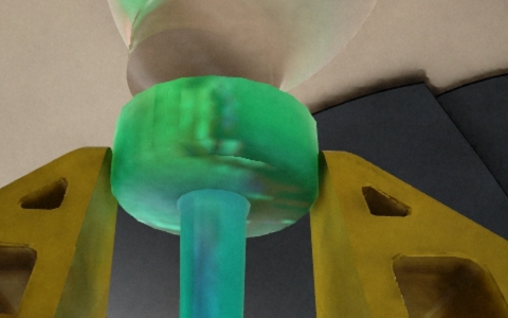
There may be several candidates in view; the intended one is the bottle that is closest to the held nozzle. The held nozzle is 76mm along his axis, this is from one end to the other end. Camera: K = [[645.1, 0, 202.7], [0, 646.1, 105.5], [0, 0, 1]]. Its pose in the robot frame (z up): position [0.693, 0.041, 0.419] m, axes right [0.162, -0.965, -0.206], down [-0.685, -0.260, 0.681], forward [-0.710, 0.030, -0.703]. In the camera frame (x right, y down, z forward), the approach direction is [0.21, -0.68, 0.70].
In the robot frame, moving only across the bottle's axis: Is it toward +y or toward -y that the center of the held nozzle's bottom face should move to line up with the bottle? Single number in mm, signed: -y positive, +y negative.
-4.8
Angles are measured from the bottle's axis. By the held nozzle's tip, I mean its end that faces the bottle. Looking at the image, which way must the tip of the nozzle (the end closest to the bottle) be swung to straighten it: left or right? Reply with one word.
right
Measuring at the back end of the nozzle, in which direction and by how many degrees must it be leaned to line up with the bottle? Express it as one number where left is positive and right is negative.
+11°
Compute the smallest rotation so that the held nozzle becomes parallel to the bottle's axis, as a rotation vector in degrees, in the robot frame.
[-11, 10, 0]
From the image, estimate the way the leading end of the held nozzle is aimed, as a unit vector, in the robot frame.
[0.18, 0.19, -0.97]
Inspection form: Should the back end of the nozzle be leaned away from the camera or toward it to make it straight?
The back end should be leaned 10° toward the camera.
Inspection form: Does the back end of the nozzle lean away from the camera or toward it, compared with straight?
The back end leans 10° away from the camera.
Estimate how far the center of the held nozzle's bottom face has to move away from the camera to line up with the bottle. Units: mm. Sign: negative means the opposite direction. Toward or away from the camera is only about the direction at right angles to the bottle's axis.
-3.0
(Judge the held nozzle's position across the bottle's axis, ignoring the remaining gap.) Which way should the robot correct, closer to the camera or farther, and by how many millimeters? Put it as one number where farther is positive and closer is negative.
-3.0 mm
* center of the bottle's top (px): (197, 88)
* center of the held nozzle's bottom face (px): (216, 131)
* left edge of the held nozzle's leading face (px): (116, 119)
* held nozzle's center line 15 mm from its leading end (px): (213, 218)
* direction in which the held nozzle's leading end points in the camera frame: [0.04, -0.83, 0.56]
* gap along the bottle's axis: 5.2 mm
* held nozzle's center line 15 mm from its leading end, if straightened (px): (196, 205)
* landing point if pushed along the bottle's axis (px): (222, 109)
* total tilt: 15°
